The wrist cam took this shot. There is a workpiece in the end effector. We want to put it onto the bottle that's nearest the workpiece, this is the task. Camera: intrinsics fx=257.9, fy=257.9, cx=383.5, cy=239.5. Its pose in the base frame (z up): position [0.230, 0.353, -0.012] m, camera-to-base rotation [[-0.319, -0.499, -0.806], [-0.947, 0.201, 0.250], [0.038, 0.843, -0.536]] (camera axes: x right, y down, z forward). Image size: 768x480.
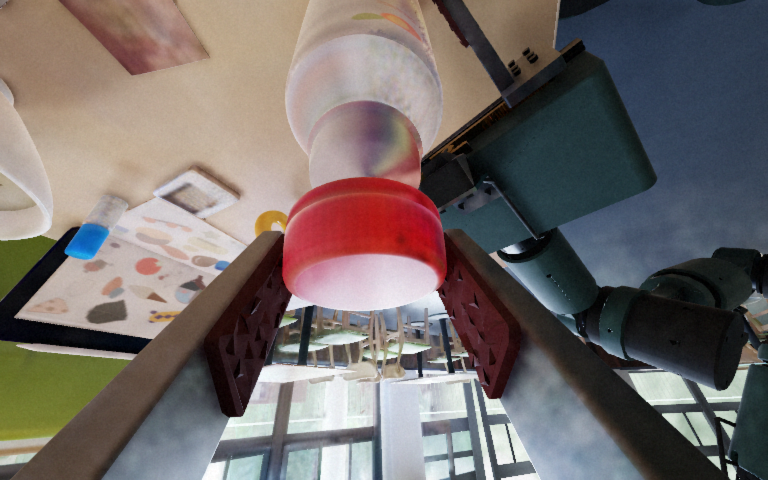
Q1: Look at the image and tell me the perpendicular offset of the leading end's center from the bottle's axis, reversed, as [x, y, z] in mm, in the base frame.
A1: [-1.5, 0.5, 0.0]

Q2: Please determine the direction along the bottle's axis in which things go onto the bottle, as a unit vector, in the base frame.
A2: [0.00, 0.00, -1.00]

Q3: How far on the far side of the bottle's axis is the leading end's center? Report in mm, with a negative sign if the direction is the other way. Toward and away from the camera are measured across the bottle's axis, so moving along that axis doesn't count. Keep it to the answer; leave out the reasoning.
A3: -2

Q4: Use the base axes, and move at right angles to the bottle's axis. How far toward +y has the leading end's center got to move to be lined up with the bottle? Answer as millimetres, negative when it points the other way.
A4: 0

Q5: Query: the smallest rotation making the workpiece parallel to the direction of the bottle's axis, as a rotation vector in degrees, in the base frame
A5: [-1, 1, 0]

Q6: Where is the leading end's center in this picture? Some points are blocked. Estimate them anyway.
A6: [365, 230]

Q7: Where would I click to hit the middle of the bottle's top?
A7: [365, 183]

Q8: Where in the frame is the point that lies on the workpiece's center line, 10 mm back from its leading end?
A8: [366, 262]

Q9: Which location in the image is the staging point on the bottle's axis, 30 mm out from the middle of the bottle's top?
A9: [365, 266]

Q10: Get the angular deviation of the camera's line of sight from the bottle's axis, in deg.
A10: 45.2

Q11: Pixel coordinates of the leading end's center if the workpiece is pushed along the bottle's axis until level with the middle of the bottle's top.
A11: [365, 180]

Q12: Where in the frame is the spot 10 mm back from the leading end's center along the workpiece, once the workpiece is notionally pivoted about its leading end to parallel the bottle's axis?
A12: [365, 262]
